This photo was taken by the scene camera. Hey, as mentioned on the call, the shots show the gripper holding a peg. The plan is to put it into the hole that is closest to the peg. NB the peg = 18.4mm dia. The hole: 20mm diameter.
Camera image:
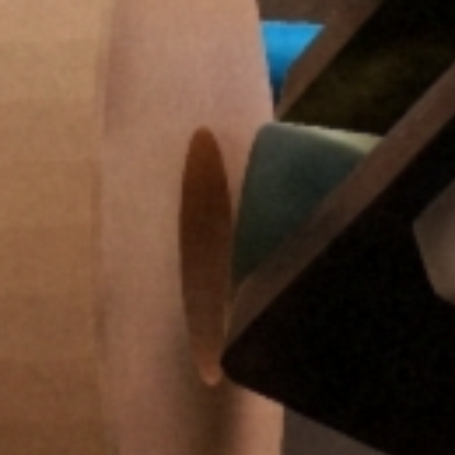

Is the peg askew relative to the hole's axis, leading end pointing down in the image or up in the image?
Up
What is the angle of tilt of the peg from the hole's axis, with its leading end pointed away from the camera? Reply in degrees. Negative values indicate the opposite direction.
-6
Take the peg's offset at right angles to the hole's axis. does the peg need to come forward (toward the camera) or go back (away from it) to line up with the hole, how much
forward, 3.0 mm
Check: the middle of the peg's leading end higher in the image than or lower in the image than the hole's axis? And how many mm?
1.4 mm higher
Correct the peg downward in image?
Yes
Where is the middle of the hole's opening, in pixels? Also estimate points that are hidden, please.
(208, 254)
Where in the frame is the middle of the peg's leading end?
(243, 234)
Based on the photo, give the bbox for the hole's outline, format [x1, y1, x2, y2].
[179, 126, 235, 383]
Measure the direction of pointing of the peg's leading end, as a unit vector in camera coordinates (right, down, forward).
[-0.99, -0.14, 0.03]
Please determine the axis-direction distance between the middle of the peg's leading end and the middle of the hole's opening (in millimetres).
2.2
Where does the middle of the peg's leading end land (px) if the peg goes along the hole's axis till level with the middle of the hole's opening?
(216, 236)
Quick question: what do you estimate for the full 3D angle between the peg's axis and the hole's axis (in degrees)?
12
